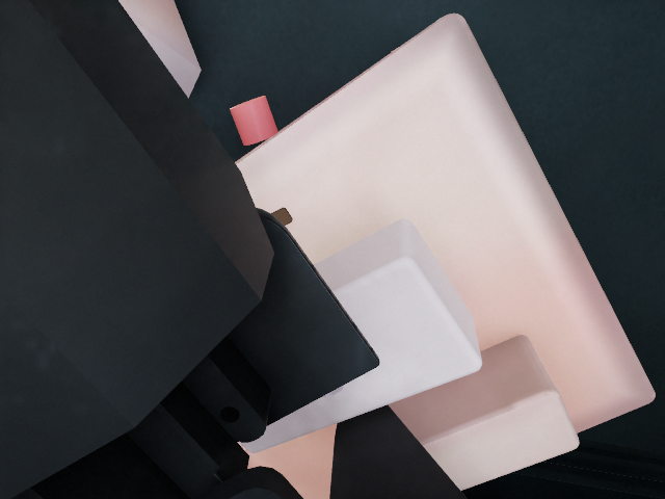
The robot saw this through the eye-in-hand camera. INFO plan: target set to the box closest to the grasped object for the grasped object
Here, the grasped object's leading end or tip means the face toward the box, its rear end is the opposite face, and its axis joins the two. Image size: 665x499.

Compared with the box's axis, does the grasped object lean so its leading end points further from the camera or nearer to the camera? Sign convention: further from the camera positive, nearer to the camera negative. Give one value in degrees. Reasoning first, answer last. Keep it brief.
If it were straight, the grasped object would be seen about 31° from end-on
It's seen about 40° from end-on
Its rear end leans 40 - 31 = 9° further from the camera, so its leading end points nearer to the camera
Answer: -9
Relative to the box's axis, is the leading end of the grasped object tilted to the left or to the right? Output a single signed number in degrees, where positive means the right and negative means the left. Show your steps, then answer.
Leading end at (327, 321)
10 mm back along its center line: (323, 343)
If it were straight, that would be at (324, 339)
The difference has a component of 1.0 px to the left
At about 3.46 px/mm, that's 1.0 / 3.46 = 0.3 mm
Its rear end leans asin(0.3 / 10) = 2° that way, so its leading end points to the right
Answer: 2
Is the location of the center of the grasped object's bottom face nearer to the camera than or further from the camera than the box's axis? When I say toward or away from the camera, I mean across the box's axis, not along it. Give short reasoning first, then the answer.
Leading end at (327, 321), box at (364, 340)
Gap along the axis ≈ 18.8 mm
Pushed straight on, it lands at (331, 293)
Its miss has a component of 44.0 px nearer to the camera
Scale that way ≈ 2.52 px/mm
Offset = 44.0 / 2.52 = 17.5 mm
Answer: Nearer
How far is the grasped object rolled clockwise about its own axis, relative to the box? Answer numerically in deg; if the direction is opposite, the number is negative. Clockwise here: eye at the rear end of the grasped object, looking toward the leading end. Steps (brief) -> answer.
Across its leading end, its midline runs from (230, 366) to (443, 267)
Matched to the box, that would run from (231, 367) to (442, 267)
So it's rolled about 0°
Answer: 0
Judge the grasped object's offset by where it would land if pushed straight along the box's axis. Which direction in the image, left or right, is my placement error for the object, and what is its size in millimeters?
Left, 12.6 mm
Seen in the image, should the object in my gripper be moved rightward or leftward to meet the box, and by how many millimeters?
Rightward, 12.6 mm
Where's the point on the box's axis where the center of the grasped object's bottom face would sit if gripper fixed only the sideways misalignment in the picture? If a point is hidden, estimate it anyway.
(363, 372)
